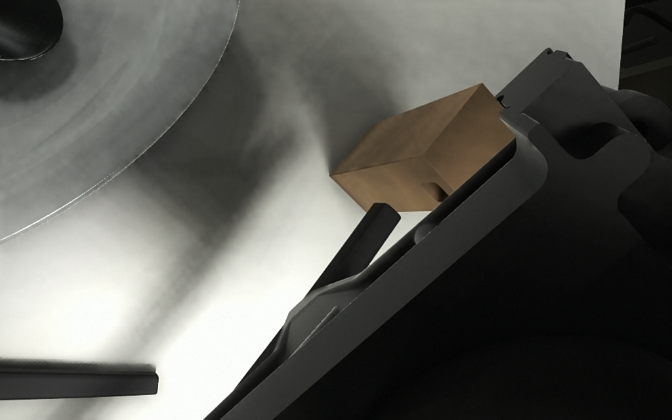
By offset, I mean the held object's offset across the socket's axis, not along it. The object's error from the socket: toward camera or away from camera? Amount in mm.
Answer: Away from camera, 1.5 mm.
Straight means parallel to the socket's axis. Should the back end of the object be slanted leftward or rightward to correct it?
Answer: It should be slanted leftward.
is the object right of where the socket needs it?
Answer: no
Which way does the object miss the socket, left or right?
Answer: left
